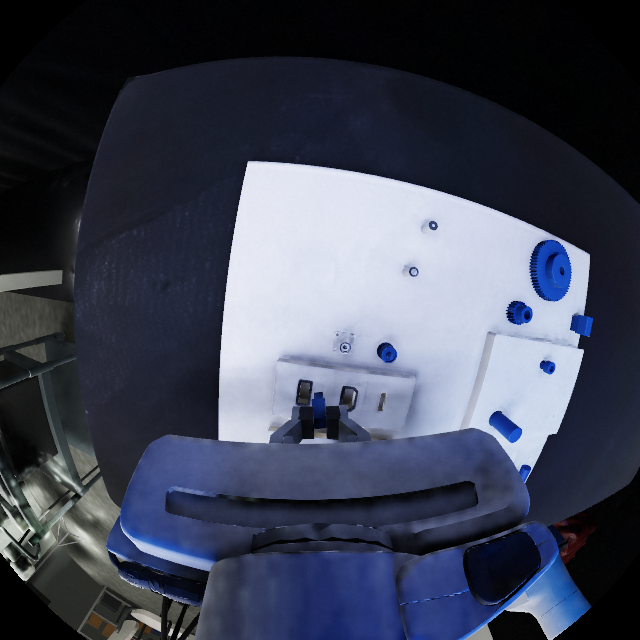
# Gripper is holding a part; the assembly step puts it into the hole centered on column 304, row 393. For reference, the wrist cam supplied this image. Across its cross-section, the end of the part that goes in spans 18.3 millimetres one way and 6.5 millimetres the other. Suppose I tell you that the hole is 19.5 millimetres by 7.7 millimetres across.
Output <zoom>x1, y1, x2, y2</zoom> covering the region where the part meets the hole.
<zoom>260, 350, 360, 450</zoom>
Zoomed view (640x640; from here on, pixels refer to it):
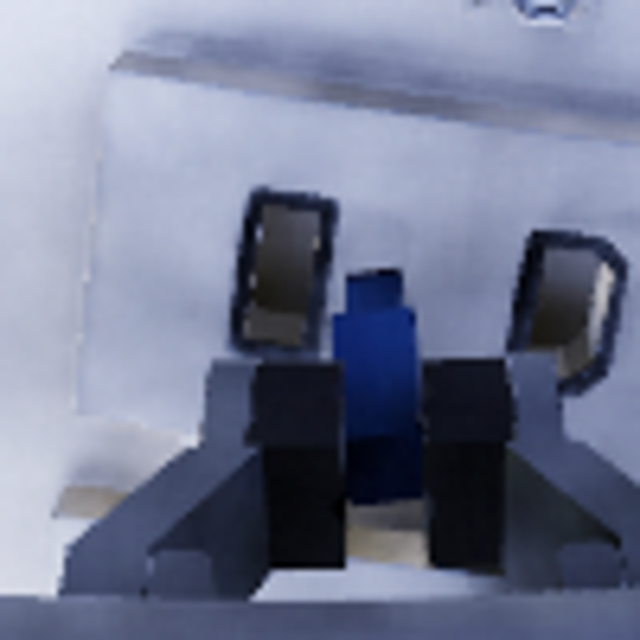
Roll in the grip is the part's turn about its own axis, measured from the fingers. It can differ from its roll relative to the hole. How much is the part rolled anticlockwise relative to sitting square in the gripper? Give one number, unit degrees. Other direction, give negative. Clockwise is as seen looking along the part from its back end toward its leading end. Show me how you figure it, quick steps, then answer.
Across its leading end, its midline runs from (357, 335) to (411, 329)
Square in the fingers, that would run from (357, 333) to (411, 332)
So it's rolled about 7° anticlockwise
Final answer: 7
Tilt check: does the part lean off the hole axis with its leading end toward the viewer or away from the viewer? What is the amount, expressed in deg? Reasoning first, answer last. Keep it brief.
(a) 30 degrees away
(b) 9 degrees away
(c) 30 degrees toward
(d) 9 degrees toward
If it were straight, the part would be seen about 26° from end-on
It's seen about 35° from end-on
Its back end leans 35 - 26 = 9° away from the viewer, so its leading end points toward the viewer
Final answer: d
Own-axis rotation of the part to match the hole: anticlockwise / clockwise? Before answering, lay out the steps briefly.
Across its leading end, its midline runs from (357, 335) to (411, 329)
Matched to the hole, that would run from (357, 329) to (411, 335)
So it's rolled about 16° anticlockwise
Final answer: clockwise
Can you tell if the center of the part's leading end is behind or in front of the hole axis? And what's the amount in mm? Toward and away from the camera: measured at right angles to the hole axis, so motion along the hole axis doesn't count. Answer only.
0.1 mm behind
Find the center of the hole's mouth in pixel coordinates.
(282, 277)
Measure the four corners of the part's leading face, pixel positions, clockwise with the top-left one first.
(346, 273), (401, 266), (421, 389), (368, 395)
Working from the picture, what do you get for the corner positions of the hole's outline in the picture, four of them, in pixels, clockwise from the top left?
(261, 203), (322, 212), (302, 349), (243, 340)
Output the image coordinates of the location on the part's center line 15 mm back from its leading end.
(384, 407)
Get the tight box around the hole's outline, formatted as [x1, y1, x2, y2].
[243, 203, 322, 349]
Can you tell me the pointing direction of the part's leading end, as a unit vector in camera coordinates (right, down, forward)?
[0.00, -0.30, 0.95]
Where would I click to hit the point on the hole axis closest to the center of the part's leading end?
(275, 322)
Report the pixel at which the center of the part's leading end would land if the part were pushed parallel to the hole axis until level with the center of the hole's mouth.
(385, 287)
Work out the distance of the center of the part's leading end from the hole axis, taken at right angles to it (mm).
13.2
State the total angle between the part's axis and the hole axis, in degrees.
9
